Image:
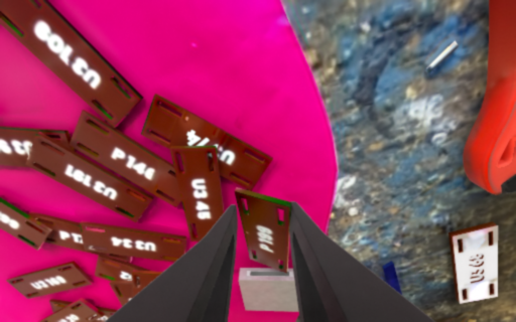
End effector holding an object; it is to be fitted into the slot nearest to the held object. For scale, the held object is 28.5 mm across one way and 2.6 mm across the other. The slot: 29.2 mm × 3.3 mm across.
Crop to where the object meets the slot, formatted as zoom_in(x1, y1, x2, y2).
zoom_in(180, 130, 370, 320)
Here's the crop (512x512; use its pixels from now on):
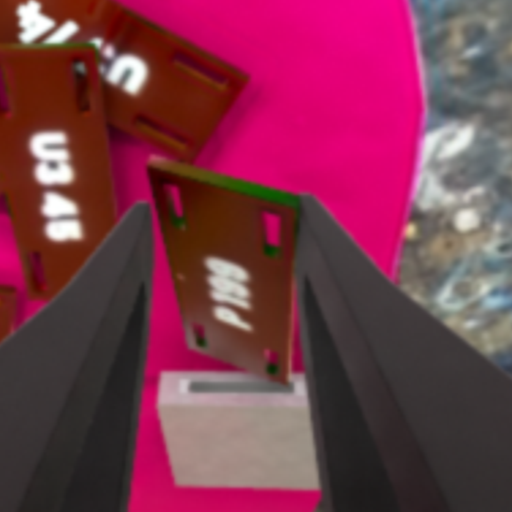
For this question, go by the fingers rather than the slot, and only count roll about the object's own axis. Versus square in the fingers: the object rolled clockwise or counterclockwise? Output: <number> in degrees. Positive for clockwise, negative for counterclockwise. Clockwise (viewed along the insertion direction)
21
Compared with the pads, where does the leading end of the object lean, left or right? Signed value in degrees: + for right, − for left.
3
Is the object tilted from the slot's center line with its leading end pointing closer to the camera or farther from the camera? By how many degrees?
7° farther
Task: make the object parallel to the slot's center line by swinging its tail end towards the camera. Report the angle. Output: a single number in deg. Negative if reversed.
-7
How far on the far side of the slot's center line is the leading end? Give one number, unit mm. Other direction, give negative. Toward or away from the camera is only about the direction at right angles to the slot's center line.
2.1
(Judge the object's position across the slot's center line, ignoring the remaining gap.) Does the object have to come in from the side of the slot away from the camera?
Yes
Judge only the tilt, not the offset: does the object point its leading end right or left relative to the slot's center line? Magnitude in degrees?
1° right
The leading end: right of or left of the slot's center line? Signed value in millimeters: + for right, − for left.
-0.4
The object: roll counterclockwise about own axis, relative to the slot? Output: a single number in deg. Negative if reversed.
-20
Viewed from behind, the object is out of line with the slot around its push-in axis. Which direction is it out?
Clockwise
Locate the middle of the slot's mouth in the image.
(241, 387)
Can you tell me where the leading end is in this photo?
(238, 362)
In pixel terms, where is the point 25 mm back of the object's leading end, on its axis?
(234, 320)
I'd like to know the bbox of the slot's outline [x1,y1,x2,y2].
[188, 380, 294, 394]
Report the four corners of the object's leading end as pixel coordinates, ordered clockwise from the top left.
(192, 339), (290, 376), (287, 386), (188, 348)
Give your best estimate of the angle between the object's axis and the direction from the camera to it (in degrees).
22
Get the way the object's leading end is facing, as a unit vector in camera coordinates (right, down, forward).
[0.07, 0.73, 0.68]
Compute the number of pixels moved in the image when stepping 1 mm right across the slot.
3.6
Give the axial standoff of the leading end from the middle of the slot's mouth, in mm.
9.4
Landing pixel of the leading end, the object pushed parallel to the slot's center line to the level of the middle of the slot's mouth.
(239, 379)
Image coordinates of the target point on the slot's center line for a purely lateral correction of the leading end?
(240, 369)
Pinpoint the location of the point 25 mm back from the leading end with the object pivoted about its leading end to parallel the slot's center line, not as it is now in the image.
(234, 308)
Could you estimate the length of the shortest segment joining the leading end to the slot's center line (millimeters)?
2.1
